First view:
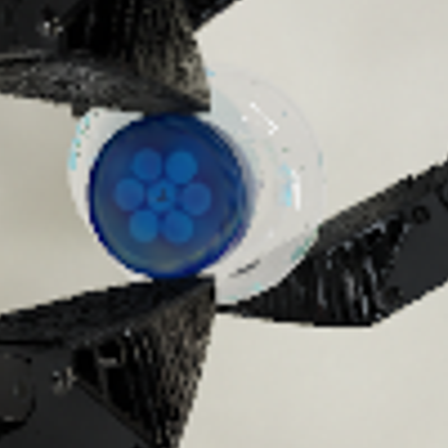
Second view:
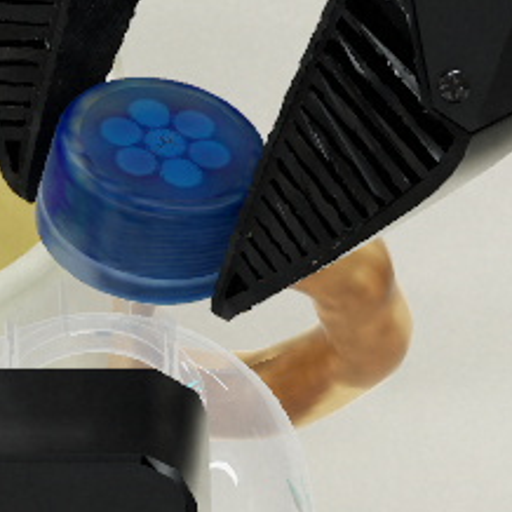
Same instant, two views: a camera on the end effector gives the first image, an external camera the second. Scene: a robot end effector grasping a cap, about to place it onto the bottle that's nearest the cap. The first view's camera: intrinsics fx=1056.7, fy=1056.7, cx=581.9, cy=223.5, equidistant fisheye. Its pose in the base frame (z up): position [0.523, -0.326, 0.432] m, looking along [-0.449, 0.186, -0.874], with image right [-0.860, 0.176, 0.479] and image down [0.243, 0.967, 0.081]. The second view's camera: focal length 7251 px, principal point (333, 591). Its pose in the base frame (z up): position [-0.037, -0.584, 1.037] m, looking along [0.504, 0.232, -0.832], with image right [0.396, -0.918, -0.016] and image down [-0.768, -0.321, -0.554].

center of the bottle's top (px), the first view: (233, 192)
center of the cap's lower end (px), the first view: (179, 195)
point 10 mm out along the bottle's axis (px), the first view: (241, 194)
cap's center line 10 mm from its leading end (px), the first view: (169, 195)
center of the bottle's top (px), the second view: (88, 347)
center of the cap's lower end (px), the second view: (143, 232)
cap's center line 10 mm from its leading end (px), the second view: (156, 178)
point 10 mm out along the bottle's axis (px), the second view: (85, 306)
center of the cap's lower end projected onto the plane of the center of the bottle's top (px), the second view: (146, 287)
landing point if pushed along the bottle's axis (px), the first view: (172, 191)
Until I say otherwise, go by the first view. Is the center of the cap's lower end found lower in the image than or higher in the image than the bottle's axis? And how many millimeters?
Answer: 0.6 mm higher
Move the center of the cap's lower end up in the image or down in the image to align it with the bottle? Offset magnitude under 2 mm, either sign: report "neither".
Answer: neither
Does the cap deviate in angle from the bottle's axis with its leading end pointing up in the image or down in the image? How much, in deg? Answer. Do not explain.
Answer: 3° down
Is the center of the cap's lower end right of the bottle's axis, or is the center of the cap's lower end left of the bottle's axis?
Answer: left
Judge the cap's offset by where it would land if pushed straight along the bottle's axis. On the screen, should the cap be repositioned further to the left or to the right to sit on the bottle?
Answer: It should be repositioned further to the right.
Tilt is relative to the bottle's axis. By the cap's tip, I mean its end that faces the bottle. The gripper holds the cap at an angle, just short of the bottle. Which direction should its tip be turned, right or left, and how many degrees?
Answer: Left, 18 degrees
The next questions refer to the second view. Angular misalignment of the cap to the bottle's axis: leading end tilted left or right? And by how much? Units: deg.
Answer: 13° left
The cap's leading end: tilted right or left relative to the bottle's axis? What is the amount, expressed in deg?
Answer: 13° left
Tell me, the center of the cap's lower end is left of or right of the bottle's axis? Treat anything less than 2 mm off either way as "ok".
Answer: right
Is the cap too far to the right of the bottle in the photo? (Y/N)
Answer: Y
